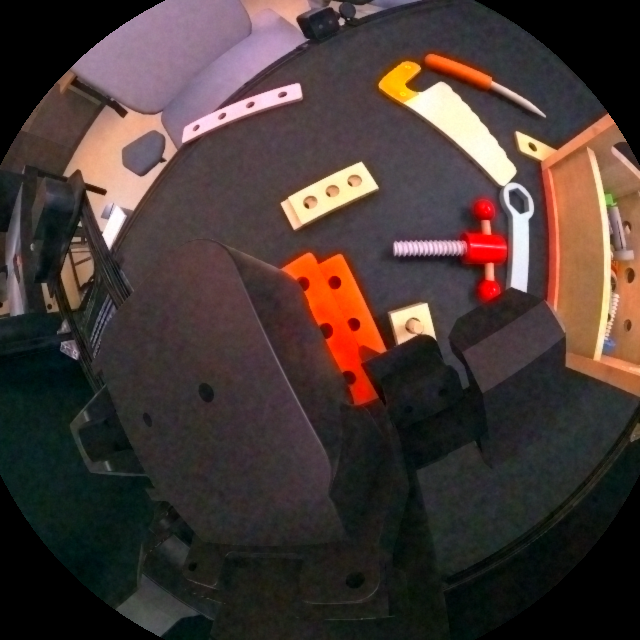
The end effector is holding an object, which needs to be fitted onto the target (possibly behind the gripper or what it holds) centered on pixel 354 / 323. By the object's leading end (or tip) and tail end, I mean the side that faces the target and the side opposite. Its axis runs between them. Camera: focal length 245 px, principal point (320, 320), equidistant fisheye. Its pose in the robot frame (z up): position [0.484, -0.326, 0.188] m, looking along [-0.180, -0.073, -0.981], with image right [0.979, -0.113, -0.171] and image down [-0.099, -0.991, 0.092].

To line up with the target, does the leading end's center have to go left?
no
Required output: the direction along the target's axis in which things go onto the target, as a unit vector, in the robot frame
[0.00, 0.00, -1.00]
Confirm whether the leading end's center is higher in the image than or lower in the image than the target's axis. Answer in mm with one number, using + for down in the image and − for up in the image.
3.0
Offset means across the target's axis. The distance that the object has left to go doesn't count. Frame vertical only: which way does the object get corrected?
Toward the top
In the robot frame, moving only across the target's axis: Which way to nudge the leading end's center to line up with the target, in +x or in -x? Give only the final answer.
+x
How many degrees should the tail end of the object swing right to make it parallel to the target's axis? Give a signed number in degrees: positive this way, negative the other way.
4
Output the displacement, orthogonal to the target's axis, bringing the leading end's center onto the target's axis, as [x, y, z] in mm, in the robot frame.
[17.7, 1.0, 0.0]
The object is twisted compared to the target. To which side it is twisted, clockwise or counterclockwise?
Counterclockwise
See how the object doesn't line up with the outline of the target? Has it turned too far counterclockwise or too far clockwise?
counterclockwise
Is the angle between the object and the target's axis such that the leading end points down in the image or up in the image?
down
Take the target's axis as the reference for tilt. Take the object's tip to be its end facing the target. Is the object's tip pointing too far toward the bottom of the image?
Yes
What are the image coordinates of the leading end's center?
(327, 331)
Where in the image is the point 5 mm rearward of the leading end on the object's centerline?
(326, 331)
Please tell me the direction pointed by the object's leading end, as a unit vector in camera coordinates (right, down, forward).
[0.25, 0.01, 0.97]
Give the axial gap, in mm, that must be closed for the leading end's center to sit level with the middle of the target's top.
Hard to tell when looking along the axis: about 14 to 34 mm. A side view would settle it.
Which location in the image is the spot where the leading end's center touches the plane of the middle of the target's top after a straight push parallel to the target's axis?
(332, 327)
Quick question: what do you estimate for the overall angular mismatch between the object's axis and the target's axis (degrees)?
7°
